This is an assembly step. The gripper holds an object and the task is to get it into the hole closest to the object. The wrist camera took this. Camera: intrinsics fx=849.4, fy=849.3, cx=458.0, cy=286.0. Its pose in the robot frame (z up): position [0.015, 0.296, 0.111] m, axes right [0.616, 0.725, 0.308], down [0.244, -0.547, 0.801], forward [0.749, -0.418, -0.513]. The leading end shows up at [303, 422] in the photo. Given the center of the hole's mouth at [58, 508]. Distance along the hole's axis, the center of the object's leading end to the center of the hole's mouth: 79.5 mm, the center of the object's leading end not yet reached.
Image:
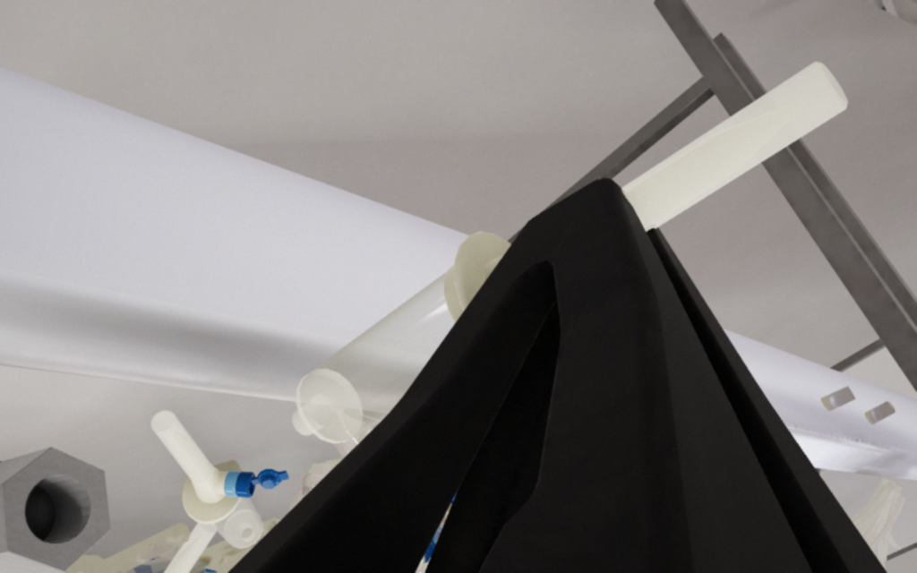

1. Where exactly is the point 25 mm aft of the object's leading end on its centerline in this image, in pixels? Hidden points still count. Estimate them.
[398, 361]

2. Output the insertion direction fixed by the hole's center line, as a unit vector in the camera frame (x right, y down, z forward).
[-0.79, 0.26, 0.56]

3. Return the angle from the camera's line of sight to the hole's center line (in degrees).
28

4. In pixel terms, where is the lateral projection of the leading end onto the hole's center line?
[303, 456]

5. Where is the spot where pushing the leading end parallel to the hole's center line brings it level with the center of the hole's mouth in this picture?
[61, 481]

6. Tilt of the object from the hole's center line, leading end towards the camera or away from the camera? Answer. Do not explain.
Away

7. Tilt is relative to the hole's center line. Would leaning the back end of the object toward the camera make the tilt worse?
Yes

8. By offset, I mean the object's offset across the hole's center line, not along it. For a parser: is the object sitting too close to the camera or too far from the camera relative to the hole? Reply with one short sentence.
It is too far from the camera.

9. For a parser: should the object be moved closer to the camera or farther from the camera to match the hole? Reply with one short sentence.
It should be moved closer to the camera.

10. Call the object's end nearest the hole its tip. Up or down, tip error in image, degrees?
Down 13°

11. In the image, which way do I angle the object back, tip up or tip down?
Tip up

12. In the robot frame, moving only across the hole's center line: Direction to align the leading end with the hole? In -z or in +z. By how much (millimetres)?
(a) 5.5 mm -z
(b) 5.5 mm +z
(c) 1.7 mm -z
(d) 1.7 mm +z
b

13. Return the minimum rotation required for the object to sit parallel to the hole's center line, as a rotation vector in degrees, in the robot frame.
[12, 2, -6]

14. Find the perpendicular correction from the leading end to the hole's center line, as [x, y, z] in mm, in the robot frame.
[0.0, -1.9, 5.5]
